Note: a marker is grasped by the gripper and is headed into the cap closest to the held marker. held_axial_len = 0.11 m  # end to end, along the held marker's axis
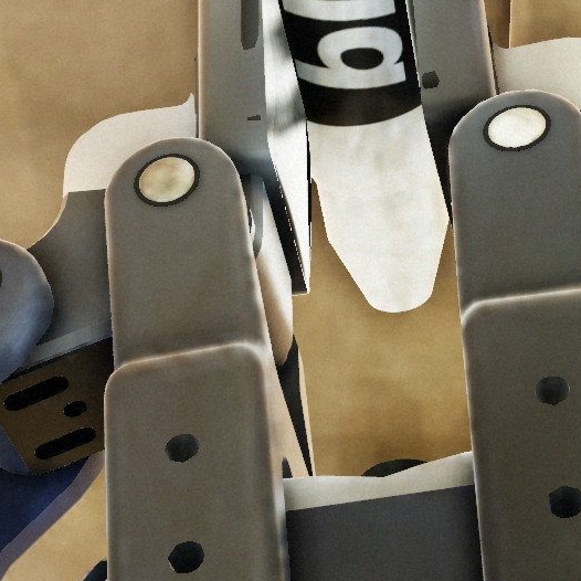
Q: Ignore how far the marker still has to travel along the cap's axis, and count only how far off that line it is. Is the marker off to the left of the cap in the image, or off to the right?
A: It's off to the left.
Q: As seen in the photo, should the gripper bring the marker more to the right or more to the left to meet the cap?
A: It should bring it more to the right.
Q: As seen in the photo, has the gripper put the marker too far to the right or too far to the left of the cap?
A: It has put it too far to the left.
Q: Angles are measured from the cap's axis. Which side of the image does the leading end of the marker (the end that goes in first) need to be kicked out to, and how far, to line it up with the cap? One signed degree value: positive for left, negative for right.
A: 10°
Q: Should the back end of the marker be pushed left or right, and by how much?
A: Right, 10°
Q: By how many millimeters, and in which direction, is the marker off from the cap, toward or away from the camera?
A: 3 mm toward the camera
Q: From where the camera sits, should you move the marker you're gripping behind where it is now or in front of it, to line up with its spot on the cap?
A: Behind
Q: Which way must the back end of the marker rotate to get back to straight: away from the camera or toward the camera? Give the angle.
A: Away from the camera, 2°
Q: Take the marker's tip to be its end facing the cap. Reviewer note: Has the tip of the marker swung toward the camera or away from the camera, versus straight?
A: The tip has swung 2° away from the camera.
